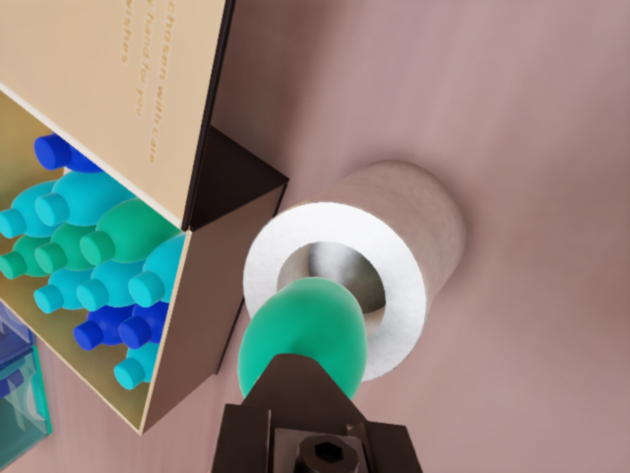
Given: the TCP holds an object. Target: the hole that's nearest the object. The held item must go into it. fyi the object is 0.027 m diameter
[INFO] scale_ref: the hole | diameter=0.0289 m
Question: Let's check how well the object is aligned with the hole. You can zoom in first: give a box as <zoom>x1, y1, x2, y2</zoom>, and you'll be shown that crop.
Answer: <zoom>230, 210, 460, 440</zoom>
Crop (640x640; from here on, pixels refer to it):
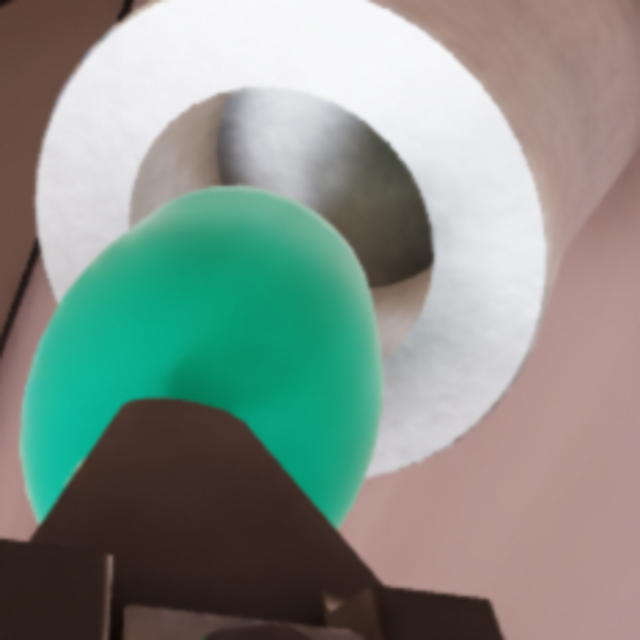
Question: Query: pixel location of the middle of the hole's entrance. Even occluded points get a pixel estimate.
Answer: (275, 240)
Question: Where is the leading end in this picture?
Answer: (243, 302)
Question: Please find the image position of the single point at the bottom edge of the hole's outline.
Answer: (274, 385)
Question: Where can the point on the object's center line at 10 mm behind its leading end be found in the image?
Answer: (222, 355)
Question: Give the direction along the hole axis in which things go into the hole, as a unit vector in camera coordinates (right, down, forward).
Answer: [0.32, -0.23, 0.92]
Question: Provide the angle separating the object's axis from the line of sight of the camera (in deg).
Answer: 28°
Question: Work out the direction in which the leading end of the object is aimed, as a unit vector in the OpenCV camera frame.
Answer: [0.18, -0.28, 0.94]
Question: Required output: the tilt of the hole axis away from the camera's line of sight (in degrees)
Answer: 27°
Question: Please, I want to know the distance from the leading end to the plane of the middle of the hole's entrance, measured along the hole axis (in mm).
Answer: 4.5 mm
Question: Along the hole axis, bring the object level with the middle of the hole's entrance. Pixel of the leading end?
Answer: (258, 283)
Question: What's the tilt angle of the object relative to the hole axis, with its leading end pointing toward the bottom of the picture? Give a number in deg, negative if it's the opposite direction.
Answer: -3
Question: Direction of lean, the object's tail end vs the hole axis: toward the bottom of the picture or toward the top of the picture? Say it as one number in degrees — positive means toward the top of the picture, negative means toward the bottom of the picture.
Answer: -3
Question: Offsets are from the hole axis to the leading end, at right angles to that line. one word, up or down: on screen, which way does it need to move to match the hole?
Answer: up
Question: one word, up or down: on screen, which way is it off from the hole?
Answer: down
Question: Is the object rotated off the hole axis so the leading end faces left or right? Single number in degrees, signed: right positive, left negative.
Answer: -9
